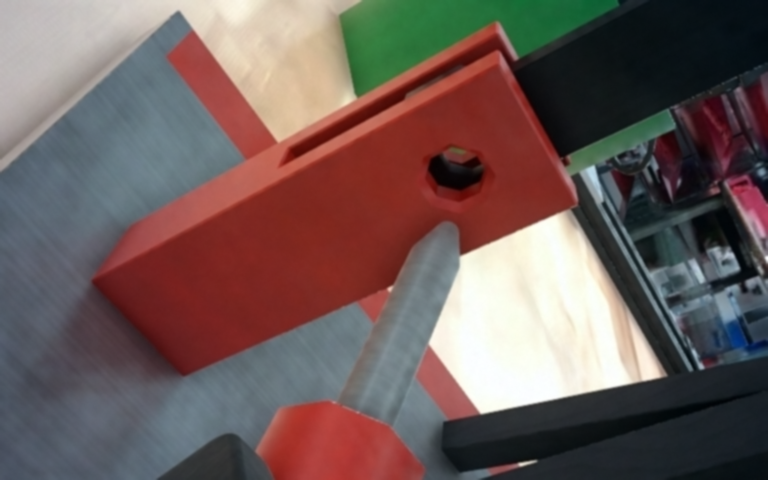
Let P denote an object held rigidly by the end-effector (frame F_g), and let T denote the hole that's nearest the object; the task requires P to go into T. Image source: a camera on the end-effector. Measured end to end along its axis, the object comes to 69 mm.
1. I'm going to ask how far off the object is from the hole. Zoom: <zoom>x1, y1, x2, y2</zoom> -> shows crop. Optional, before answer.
<zoom>250, 60, 560, 370</zoom>
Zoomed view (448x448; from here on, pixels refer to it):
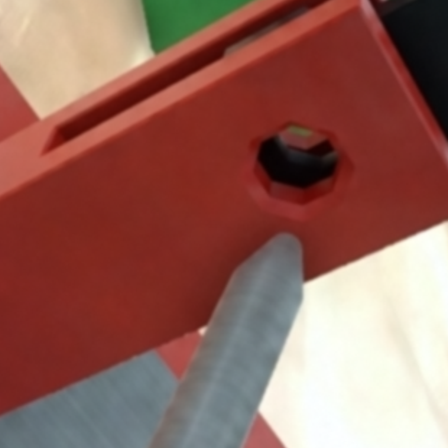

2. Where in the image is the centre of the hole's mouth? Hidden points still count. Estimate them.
(296, 172)

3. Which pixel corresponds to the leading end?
(287, 243)

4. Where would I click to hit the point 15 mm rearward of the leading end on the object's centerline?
(231, 367)

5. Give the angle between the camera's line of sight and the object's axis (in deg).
43

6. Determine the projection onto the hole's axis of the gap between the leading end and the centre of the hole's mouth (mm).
8.2

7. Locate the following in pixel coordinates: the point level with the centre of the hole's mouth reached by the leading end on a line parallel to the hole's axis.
(291, 193)

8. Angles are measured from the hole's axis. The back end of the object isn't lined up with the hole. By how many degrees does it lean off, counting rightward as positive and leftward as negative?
-13°

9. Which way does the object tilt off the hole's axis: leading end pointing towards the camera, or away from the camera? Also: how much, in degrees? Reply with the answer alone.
8 degrees towards

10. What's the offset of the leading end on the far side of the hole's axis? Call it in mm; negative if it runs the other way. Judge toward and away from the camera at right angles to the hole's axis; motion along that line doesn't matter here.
2.3

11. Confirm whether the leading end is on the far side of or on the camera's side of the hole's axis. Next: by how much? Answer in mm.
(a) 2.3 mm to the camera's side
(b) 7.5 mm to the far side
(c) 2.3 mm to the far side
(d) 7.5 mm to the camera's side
c
